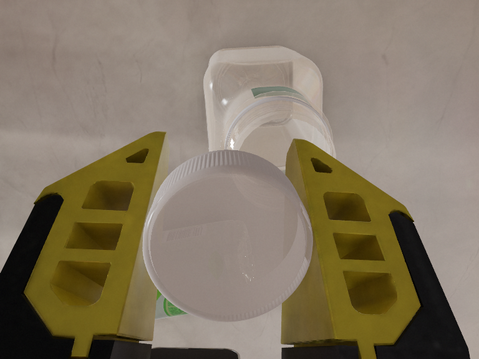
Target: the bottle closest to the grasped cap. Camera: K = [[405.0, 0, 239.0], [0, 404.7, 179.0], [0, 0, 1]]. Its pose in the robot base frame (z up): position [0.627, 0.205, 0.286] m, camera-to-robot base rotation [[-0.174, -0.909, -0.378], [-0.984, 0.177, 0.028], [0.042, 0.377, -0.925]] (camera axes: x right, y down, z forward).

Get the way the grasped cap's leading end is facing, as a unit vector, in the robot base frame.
[-0.10, 0.03, -0.99]
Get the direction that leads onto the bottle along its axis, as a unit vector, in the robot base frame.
[0.00, 0.00, -1.00]
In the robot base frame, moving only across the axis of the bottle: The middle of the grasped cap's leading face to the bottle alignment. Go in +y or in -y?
-y
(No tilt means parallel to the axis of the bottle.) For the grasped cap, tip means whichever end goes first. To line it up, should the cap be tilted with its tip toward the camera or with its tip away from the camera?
Tilt it 5.5° with its tip toward the camera.
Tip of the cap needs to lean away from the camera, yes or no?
No
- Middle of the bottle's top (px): (284, 165)
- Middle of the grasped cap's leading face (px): (227, 223)
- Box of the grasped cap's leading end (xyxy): [150, 150, 302, 290]
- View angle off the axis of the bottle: 21.9°
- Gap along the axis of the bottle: 32.7 mm
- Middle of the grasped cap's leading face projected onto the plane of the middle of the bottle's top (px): (225, 177)
